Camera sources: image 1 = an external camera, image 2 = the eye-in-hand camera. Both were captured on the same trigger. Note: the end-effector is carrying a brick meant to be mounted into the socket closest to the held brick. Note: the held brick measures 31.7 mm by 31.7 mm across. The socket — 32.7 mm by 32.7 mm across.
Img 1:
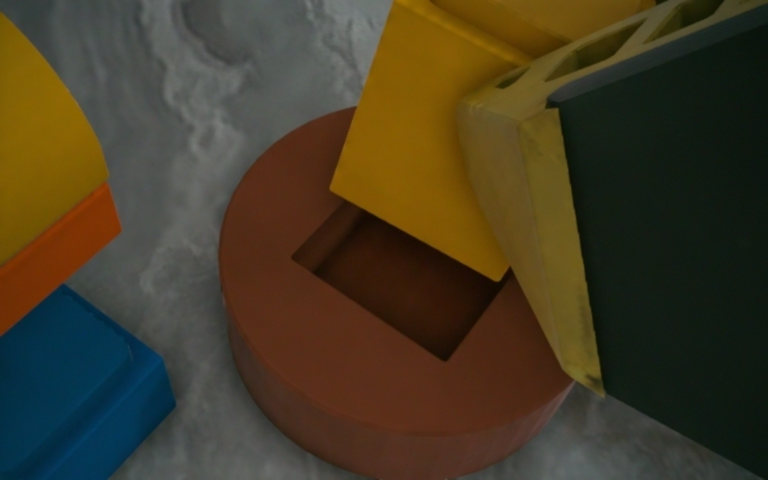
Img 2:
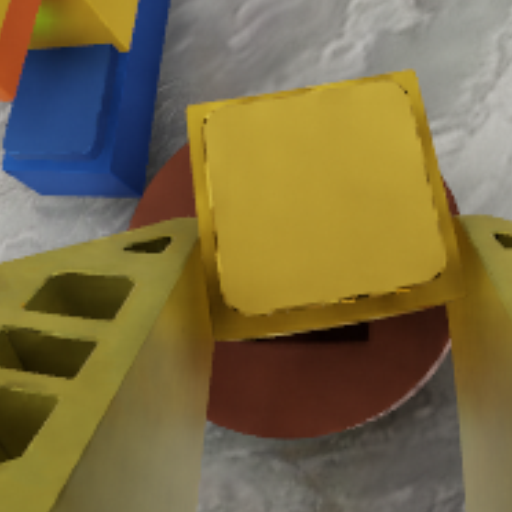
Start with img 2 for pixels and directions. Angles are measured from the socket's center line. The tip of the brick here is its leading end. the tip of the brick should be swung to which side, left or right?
right
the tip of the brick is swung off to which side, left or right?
left
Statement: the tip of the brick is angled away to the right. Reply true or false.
false
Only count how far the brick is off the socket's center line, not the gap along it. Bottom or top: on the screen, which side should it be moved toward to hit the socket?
bottom
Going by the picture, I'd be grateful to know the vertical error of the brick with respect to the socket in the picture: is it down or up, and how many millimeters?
Up, 1 mm
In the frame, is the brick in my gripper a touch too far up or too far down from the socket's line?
up
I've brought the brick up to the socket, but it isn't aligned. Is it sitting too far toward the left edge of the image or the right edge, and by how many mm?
The right edge, 9 mm
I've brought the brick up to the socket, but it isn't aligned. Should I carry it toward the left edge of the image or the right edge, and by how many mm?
The left edge, 9 mm
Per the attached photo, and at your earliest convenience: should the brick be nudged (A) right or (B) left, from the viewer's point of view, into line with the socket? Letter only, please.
B
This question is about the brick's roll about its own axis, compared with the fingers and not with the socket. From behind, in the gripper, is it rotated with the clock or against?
against
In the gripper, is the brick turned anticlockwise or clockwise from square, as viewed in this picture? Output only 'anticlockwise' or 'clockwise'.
anticlockwise
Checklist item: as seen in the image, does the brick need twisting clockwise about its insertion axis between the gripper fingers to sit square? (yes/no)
Yes
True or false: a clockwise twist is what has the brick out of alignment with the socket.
False
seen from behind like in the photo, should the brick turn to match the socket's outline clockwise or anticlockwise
clockwise
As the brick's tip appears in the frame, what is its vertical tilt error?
Tip tilted up
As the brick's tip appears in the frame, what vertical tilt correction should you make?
Tip tilted down
